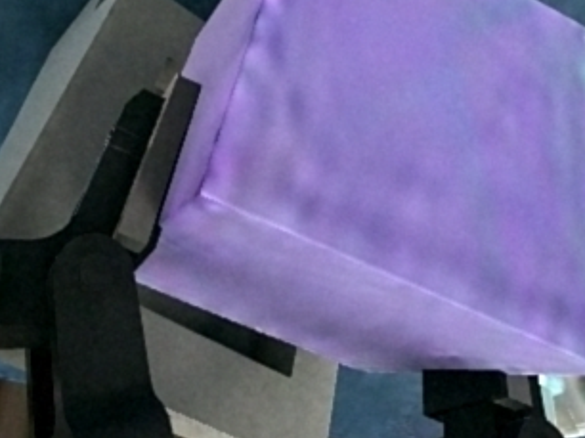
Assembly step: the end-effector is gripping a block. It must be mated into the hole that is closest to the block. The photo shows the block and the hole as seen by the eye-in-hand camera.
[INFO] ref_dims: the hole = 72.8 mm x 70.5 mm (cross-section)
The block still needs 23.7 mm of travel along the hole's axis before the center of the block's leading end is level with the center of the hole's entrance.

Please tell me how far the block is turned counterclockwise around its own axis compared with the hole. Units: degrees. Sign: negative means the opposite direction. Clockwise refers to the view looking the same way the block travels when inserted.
1
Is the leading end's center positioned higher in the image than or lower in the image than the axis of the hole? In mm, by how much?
0 mm
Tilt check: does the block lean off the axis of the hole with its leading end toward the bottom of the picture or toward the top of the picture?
down
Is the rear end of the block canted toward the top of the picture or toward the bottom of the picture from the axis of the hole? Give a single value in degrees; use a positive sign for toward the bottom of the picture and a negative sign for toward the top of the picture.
-5
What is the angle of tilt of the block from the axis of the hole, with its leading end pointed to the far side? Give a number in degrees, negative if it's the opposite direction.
13
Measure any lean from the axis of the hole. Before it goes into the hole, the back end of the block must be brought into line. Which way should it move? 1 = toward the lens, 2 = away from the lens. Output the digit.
2
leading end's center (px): (271, 190)
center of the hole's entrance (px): (225, 207)
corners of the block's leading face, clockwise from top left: (195, 37), (396, 133), (361, 373), (101, 268)
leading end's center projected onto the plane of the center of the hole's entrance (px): (223, 207)
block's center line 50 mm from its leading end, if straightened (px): (414, 141)
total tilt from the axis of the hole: 14°
